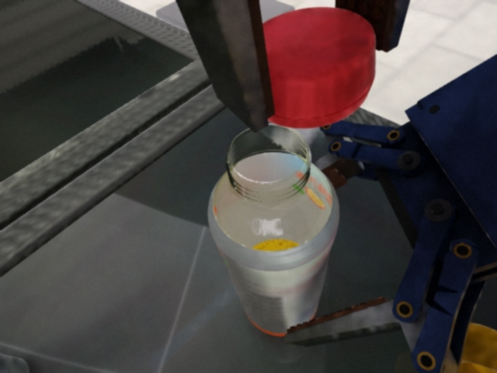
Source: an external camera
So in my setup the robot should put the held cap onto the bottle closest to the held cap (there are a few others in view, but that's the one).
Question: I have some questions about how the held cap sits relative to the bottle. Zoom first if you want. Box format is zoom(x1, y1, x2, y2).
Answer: zoom(160, 0, 400, 240)
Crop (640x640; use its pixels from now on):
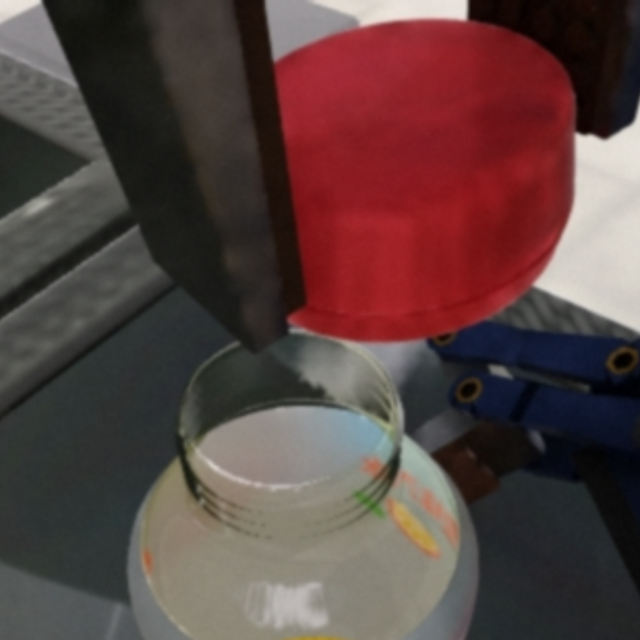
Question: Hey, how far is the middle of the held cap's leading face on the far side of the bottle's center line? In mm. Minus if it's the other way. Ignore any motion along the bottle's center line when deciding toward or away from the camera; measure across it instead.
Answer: 9.2
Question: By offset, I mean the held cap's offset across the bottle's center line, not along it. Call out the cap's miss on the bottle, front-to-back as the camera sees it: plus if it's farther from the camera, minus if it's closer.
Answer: +9.2 mm
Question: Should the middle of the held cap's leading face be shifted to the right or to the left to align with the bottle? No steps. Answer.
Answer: left
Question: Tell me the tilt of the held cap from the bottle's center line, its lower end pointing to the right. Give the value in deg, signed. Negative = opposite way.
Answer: 4
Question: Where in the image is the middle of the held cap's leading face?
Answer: [394, 241]
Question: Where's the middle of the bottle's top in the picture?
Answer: [286, 403]
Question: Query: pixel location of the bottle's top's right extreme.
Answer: [399, 400]
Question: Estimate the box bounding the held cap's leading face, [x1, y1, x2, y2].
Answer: [244, 152, 556, 350]
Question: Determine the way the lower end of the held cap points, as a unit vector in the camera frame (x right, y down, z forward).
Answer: [0.19, 0.59, 0.79]
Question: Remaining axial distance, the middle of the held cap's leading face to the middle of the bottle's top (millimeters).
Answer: 18.5 mm
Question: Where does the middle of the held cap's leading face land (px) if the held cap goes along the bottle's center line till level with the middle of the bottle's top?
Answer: [388, 352]
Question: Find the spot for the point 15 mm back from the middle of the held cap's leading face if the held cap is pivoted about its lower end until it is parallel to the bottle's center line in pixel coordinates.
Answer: [400, 124]
